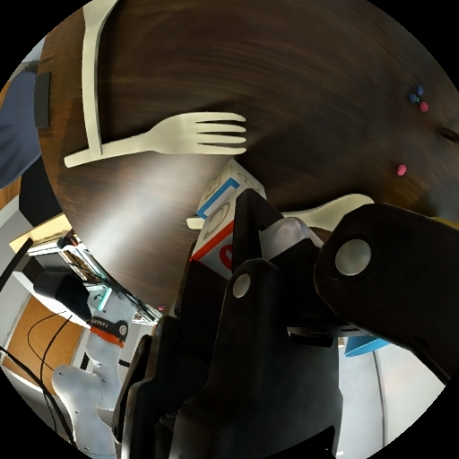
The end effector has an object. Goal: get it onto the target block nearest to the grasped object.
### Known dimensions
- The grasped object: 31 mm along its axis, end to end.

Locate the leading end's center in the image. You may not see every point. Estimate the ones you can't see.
[244, 219]
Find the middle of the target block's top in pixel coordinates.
[232, 213]
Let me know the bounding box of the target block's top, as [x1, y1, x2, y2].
[194, 177, 271, 241]
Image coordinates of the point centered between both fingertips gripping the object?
[235, 229]
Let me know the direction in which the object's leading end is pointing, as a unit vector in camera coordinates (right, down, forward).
[0.13, -0.59, 0.80]
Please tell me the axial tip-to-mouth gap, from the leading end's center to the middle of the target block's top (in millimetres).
3.4 mm
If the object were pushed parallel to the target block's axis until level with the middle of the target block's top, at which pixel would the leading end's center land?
[244, 216]
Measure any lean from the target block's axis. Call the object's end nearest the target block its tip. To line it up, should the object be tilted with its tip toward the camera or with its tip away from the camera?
Tilt it 4° with its tip toward the camera.
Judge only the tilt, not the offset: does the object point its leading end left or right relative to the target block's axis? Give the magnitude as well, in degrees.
Right, 3°
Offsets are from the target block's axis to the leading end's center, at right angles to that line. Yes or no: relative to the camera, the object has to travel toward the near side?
Yes
